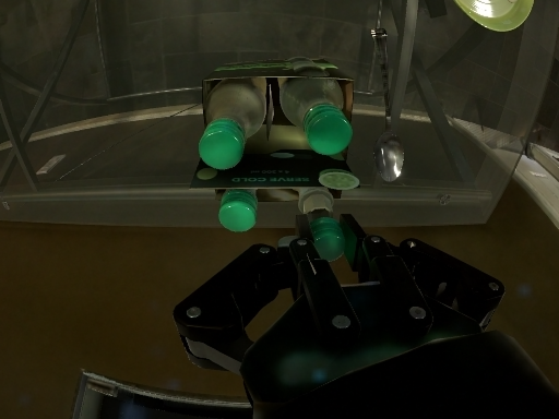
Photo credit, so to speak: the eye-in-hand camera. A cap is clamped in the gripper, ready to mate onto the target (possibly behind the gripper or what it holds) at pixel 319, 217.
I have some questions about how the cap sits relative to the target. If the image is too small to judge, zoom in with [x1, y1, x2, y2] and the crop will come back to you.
[270, 170, 380, 280]
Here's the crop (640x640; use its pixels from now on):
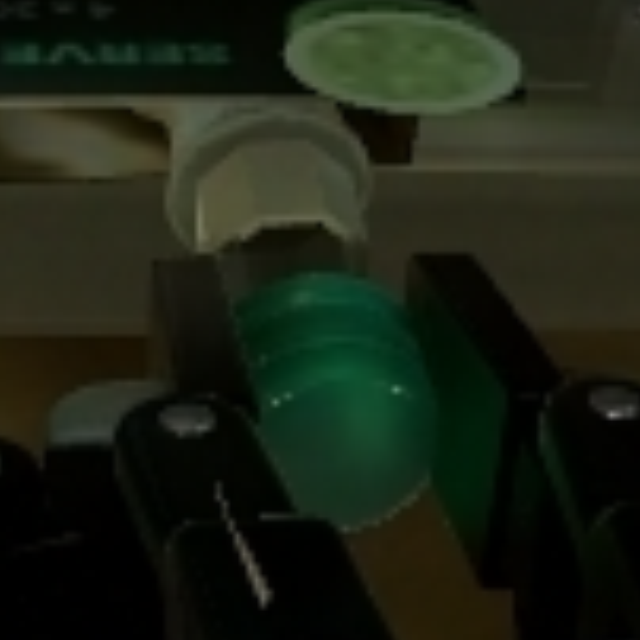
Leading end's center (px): [307, 357]
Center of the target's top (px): [287, 277]
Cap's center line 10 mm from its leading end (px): [321, 418]
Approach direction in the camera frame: [-0.03, -0.65, 0.76]
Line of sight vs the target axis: 43.5 degrees
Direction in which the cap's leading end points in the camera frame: [-0.03, -0.60, 0.80]
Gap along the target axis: 0.90 cm
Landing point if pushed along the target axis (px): [295, 302]
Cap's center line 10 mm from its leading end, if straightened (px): [320, 421]

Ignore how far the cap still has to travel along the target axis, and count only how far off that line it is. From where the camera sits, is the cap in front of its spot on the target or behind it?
behind

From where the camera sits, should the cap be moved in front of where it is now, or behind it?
in front

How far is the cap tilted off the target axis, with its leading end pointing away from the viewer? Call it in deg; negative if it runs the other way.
+3.4

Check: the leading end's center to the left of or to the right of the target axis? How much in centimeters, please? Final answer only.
Right, 0.02 cm

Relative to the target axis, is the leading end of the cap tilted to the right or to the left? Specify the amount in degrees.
Left, 0.6 degrees
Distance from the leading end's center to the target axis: 0.44 cm
